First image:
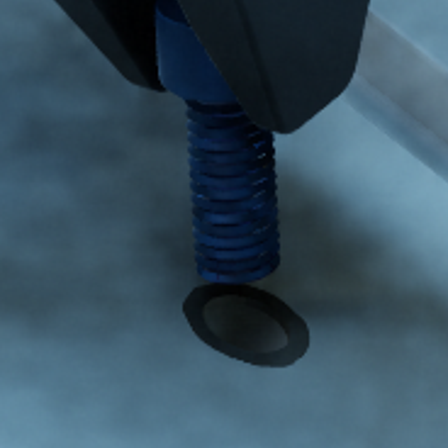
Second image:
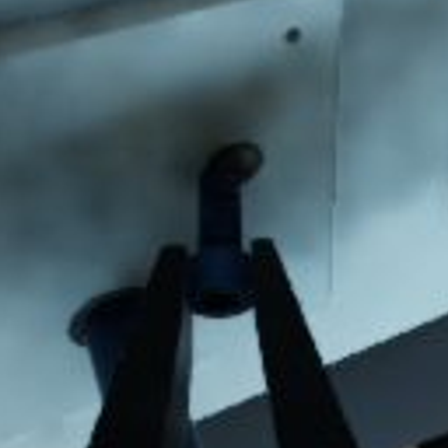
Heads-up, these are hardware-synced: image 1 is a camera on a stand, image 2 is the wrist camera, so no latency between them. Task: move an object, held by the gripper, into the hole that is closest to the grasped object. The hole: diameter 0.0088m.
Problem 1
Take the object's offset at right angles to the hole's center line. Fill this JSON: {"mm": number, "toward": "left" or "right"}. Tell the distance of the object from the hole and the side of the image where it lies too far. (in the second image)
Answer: {"mm": 3.9, "toward": "left"}
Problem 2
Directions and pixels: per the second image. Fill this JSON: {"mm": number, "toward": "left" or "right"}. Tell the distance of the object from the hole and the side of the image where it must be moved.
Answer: {"mm": 3.9, "toward": "right"}
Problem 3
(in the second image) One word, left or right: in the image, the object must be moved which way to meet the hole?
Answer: right
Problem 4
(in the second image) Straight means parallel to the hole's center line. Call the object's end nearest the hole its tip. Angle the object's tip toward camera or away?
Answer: away
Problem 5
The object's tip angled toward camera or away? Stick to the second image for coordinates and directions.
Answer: toward
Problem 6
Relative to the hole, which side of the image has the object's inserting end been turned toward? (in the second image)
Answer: Right
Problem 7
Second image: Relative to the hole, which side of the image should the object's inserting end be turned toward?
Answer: Left
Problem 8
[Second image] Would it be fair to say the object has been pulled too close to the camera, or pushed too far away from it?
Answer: pulled
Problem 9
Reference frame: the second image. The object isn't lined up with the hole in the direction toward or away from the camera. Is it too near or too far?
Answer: Too near
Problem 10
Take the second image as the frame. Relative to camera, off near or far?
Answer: Near
